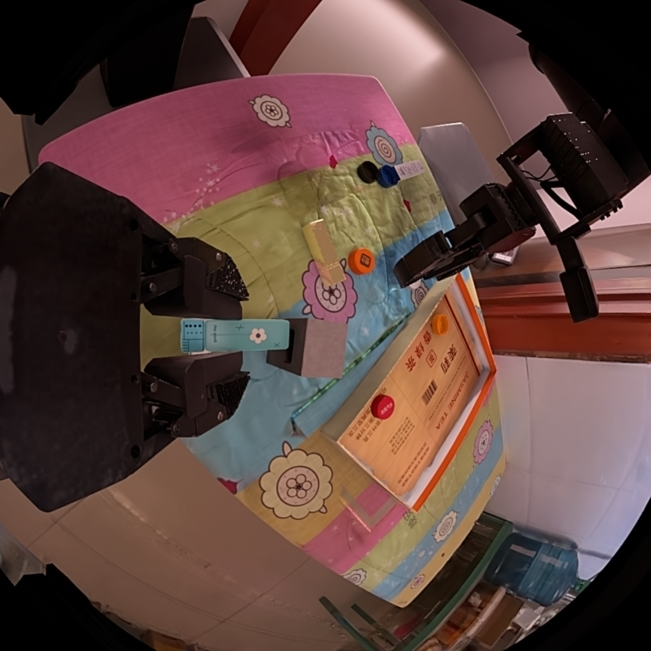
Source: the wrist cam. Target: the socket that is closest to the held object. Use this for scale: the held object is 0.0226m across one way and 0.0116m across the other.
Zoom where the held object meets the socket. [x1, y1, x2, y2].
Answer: [180, 270, 320, 410]
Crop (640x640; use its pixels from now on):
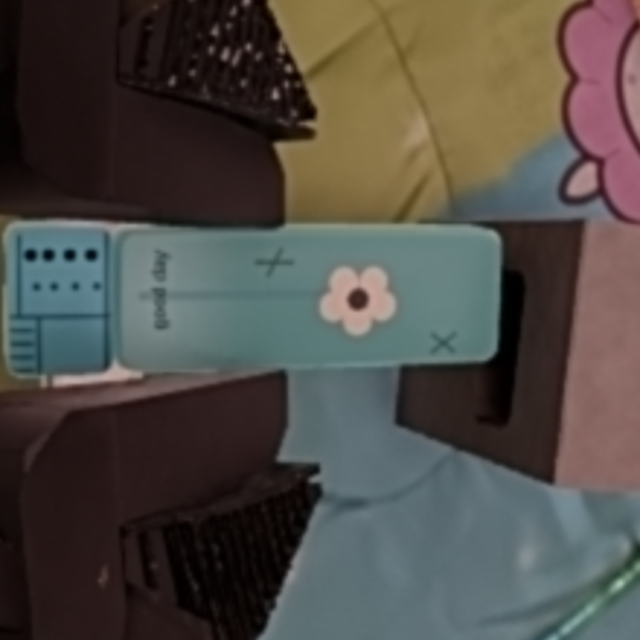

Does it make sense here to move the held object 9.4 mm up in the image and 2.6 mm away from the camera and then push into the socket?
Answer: Not yet. That move goes the wrong way. Swing the held object's tail end 7° up in the image, pivoting on its leading end. Turn it 5° counterclockwise, as seen from its tail end. Shift the held object 9.4 mm down in the image and 2.6 mm away from the camera. Then push it straight in.

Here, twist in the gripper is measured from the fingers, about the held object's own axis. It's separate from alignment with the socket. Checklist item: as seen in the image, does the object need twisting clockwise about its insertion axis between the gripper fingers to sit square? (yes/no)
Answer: No

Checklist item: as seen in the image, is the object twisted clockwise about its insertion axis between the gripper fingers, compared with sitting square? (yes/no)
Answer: Yes

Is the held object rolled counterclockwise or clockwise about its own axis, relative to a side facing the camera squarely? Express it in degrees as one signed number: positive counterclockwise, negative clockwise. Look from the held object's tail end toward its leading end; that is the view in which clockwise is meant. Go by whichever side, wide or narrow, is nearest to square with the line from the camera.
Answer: -8
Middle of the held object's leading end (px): (491, 292)
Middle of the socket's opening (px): (497, 347)
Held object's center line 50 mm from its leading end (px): (204, 296)
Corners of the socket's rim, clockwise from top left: (487, 268), (527, 270), (508, 432), (470, 419)
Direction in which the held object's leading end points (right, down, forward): [0.85, 0.00, 0.53]
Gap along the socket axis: 3.5 mm
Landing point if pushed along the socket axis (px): (509, 295)
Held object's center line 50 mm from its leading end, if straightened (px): (207, 256)
